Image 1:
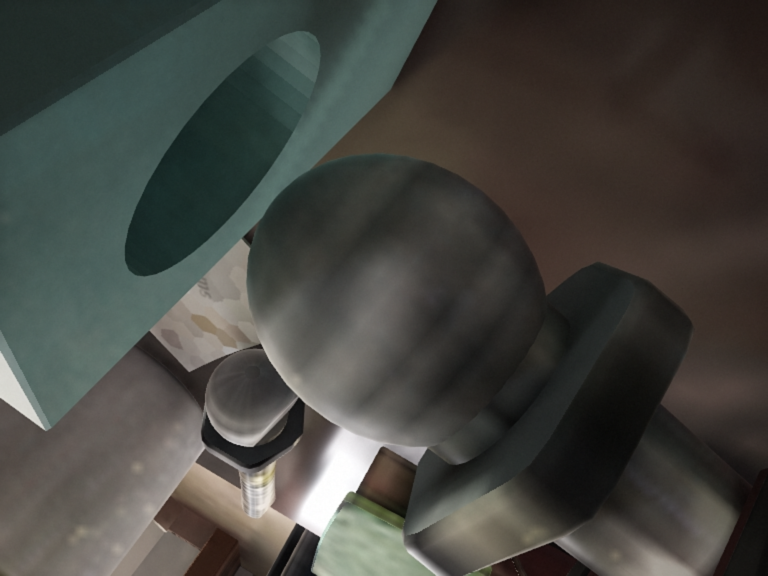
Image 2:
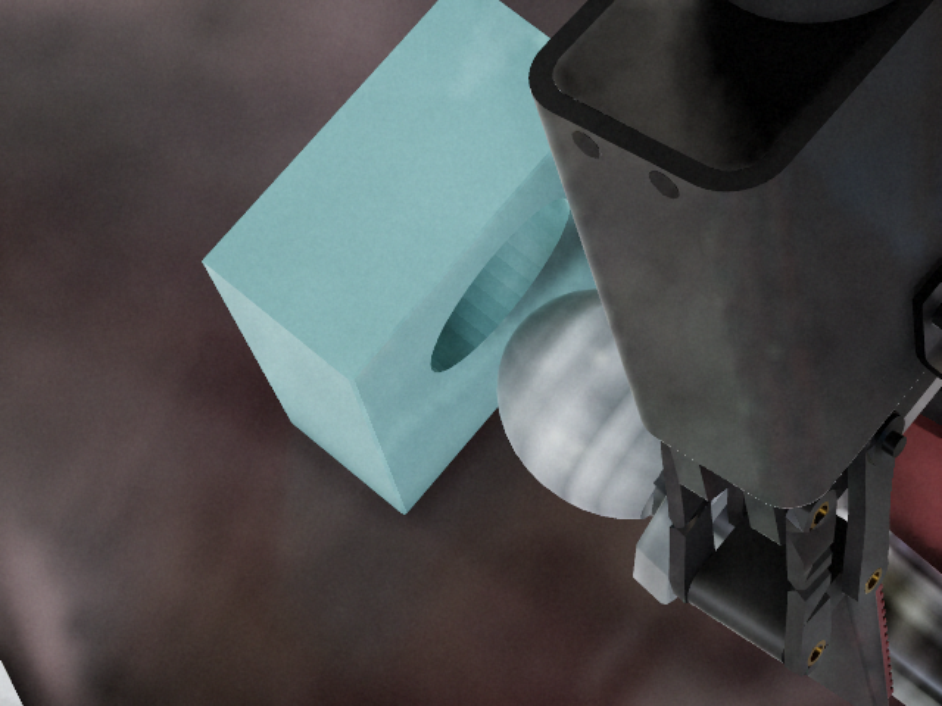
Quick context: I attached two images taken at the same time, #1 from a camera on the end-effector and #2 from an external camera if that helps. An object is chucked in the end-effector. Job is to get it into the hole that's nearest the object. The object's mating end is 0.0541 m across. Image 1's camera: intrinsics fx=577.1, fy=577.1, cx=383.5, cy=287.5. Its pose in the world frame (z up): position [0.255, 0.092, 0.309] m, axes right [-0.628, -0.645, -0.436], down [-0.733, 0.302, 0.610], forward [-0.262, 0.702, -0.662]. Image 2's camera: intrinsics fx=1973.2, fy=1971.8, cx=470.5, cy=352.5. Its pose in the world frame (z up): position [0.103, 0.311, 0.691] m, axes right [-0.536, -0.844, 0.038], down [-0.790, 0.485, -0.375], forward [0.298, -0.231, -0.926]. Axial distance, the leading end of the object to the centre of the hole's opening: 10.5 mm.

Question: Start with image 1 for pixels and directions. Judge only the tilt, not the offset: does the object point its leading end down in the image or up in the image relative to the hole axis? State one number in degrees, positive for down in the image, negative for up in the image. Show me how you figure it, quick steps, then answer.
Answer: Leading end at (277, 201)
50 mm back along its center line: (469, 359)
If it were straight, that would be at (474, 352)
The difference has a component of 8.7 px down in the image
At about 4.92 px/mm, that's 8.7 / 4.92 = 1.8 mm
Its back end leans asin(1.8 / 50) = 2° that way, so its leading end points up in the image
Answer: -2
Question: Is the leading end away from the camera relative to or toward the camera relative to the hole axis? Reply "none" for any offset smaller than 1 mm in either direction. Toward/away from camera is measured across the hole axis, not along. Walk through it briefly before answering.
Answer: Image 1: leading end at (277, 201), hole at (231, 161)
Image 2: leading end at (520, 328), hole at (501, 286)
Let g be the gap along the axis, d the offset away from image 1's camera, and s the offset downward in image 1
s ≈ 0.7 mm
In image 1 it looks 11.6 mm out along the axis: 0.96 g + 0.29 d = 11.6
In image 2 it looks 5.3 mm across the axis (down is positive): 0.93 d + 0.37 s = 5.3
Solving: g = 10.4 mm, d = 5.4 mm
Answer: away
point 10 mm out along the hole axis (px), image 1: (273, 193)
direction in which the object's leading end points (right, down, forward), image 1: [-0.77, -0.64, -0.03]
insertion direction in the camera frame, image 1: [-0.79, -0.61, -0.04]
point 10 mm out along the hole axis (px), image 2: (531, 310)
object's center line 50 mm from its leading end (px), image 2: (675, 450)
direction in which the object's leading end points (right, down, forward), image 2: [-0.76, -0.61, 0.25]
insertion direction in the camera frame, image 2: [-0.77, -0.61, 0.21]
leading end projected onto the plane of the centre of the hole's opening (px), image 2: (489, 303)
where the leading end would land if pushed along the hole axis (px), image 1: (235, 169)
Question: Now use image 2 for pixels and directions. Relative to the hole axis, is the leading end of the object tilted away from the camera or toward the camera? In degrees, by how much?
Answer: away, 2 deg
